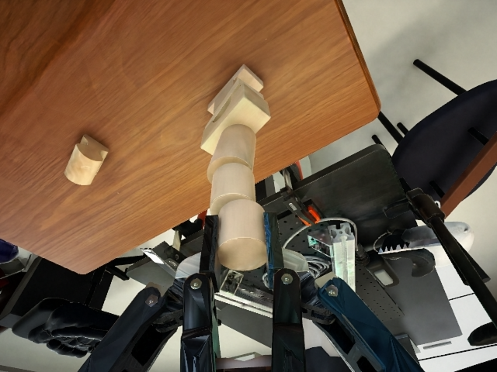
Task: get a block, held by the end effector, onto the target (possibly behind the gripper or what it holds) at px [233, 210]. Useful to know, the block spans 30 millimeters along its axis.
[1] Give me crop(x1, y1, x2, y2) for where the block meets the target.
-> crop(180, 190, 280, 290)
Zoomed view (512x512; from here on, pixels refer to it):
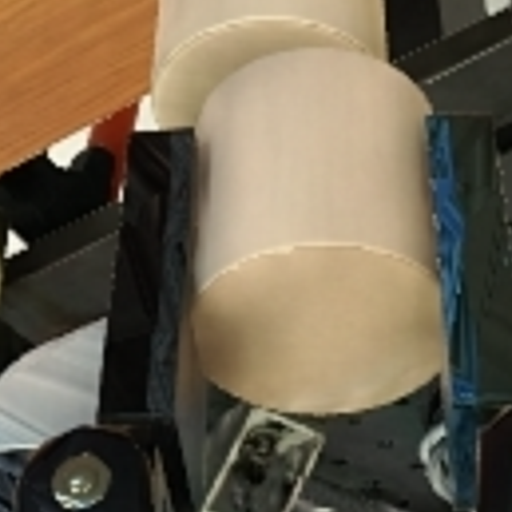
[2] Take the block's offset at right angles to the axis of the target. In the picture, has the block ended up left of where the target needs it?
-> No
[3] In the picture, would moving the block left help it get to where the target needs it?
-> Yes
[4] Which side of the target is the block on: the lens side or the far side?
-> the far side
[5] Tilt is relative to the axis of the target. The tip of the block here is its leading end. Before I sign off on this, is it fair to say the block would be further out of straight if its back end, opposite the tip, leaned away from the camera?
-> No
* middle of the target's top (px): [271, 106]
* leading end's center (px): [316, 134]
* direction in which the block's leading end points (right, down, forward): [-0.03, -0.63, 0.78]
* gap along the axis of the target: 1.5 mm
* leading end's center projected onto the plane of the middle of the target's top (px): [316, 124]
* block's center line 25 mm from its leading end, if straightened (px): [320, 310]
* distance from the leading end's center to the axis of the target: 6.3 mm
